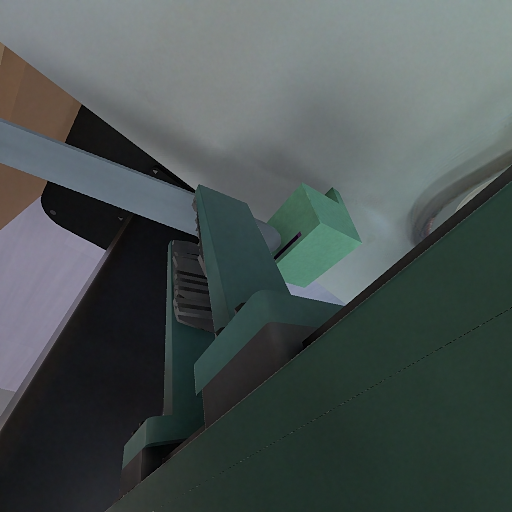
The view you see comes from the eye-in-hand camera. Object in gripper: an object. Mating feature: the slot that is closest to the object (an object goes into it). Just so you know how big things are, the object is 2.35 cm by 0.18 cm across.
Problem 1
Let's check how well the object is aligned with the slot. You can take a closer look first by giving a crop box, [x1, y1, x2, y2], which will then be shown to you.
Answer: [120, 110, 350, 340]
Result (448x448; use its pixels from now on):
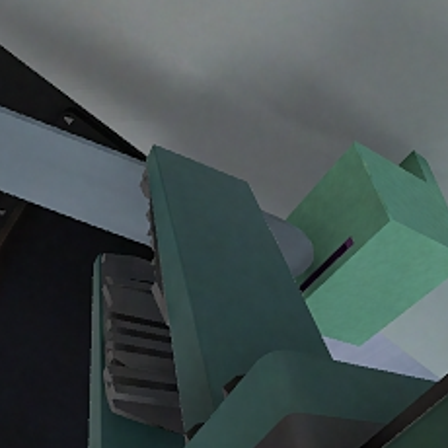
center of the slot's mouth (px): (318, 272)
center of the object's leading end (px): (306, 266)
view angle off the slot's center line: 53 degrees
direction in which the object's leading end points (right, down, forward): [0.81, 0.28, 0.52]
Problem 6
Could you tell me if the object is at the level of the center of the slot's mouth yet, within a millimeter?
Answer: yes
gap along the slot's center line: 1 mm
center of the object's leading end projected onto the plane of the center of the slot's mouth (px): (308, 267)
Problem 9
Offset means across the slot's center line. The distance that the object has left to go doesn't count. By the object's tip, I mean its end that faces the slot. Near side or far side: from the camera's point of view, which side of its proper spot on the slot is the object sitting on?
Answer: Far side
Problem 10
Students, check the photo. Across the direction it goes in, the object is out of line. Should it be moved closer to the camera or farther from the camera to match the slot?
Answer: Closer
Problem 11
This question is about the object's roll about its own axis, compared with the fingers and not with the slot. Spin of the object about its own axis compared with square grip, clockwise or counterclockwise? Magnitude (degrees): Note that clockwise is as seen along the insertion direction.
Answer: 7 degrees clockwise
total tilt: 1 degree
